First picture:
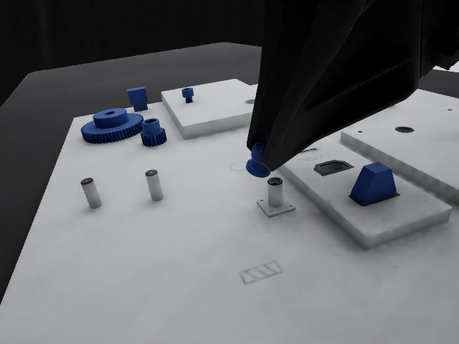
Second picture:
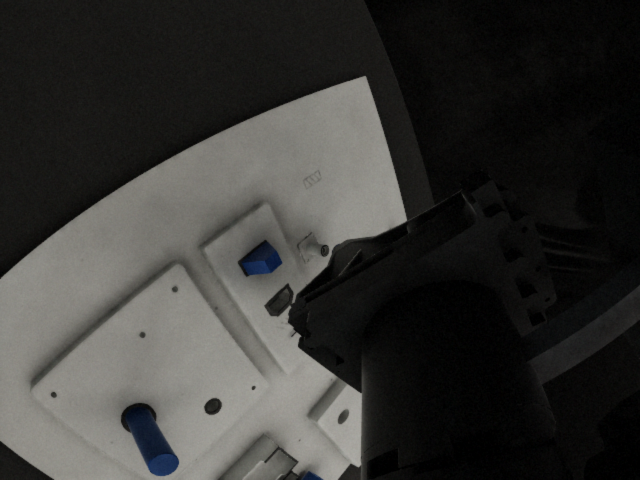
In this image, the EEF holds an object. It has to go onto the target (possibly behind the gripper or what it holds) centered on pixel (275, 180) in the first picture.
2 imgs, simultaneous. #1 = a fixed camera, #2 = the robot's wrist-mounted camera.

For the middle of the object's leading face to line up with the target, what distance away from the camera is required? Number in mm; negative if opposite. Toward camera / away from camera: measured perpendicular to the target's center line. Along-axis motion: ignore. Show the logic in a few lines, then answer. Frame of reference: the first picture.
The first picture: leading end at [257, 170], target at [275, 180]
The second picture: leading end at [340, 253], target at [325, 250]
Let g be the gap along the axis, d the offset away from the first picture's camera, and s the offset to the right in the first picture
s ≈ -9.3 mm
In the first picture it looks 6.2 mm out along the axis: 0.86 g + 0.51 d + 0.02 s = 6.2
In the second picture it looks 0.2 mm across the axis (down is positive): 0.95 d + 0.31 s = 0.2
Solving: g = 5.5 mm, d = 3.2 mm
Final answer: -3.2
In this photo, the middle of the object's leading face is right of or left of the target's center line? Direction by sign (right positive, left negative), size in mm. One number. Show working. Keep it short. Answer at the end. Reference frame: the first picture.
Leading end at [257, 170], target at [275, 180]
Gap along the axis ≈ 5.4 mm
Pushed straight on, it lands at [258, 178]
Its miss has a component of 16.7 px left
Scale that way ≈ 1.79 px/mm
Offset = 16.7 / 1.79 = 9.3 mm
Final answer: -9.3
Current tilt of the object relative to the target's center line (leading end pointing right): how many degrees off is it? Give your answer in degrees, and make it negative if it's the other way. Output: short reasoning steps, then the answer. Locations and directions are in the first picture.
Leading end at [257, 170]
10 mm back along its center line: [263, 155]
If it were straight, that would be at [256, 154]
The difference has a component of 6.3 px right
At about 1.85 px/mm, that's 6.3 / 1.85 = 3.4 mm
Its rear end leans asin(3.4 / 10) = 20° that way, so its leading end points left
Final answer: -20
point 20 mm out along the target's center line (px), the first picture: [274, 148]
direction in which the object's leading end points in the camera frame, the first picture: [-0.24, 0.79, 0.57]
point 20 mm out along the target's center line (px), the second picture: [347, 254]
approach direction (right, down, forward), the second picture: [-0.72, -0.09, 0.69]
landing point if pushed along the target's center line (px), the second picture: [334, 252]
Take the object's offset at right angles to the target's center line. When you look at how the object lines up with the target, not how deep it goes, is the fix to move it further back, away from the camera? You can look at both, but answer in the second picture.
No
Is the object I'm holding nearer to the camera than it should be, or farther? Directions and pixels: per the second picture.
It's farther than it should be.
